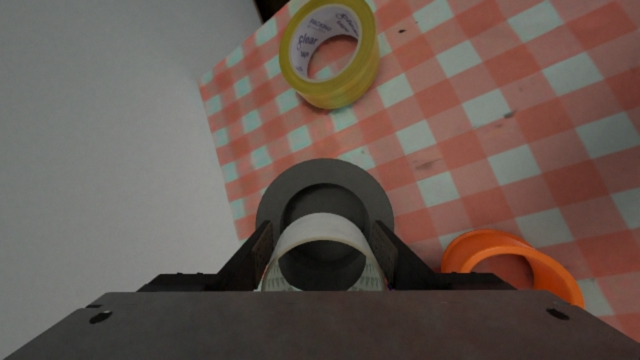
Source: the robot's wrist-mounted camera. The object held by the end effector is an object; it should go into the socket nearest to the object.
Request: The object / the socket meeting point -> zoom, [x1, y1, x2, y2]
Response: [210, 120, 450, 360]
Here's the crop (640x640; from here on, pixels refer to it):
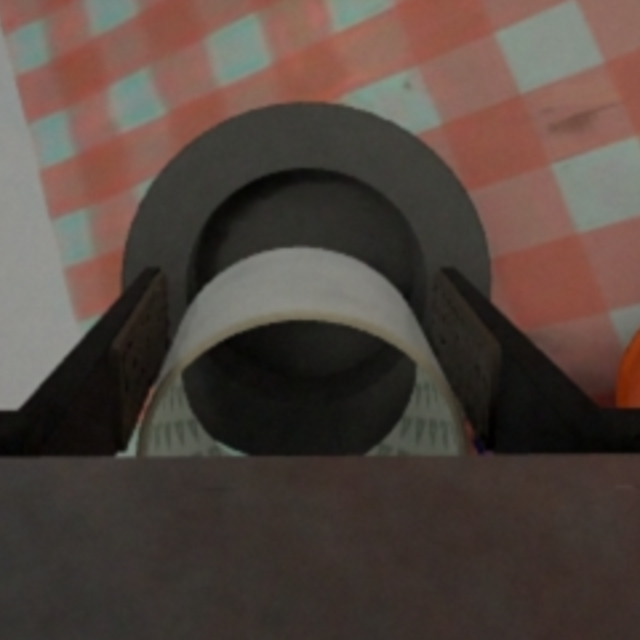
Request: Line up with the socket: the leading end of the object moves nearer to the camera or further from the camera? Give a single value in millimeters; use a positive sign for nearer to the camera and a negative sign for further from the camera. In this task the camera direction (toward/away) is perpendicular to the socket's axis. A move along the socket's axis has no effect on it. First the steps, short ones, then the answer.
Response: Leading end at [299, 367], socket at [306, 288]
Gap along the axis ≈ 16.7 mm
Pushed straight in, it lands at [298, 346]
Its miss has a component of 57.1 px further from the camera
Scale that way ≈ 2.8 px/mm
Offset = 57.1 / 2.8 = 20.4 mm
=> 20.4
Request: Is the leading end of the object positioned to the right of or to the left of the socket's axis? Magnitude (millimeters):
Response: Left, 4.1 mm
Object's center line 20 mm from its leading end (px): [300, 405]
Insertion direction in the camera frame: [-0.01, -0.08, 1.00]
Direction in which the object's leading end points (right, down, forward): [-0.01, -0.17, 0.99]
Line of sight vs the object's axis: 30°
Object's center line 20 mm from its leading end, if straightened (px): [300, 400]
